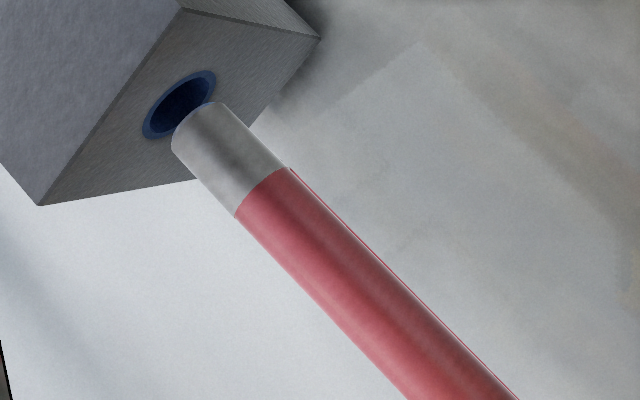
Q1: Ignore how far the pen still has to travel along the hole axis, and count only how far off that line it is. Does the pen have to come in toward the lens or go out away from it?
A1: out

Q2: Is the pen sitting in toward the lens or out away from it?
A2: in
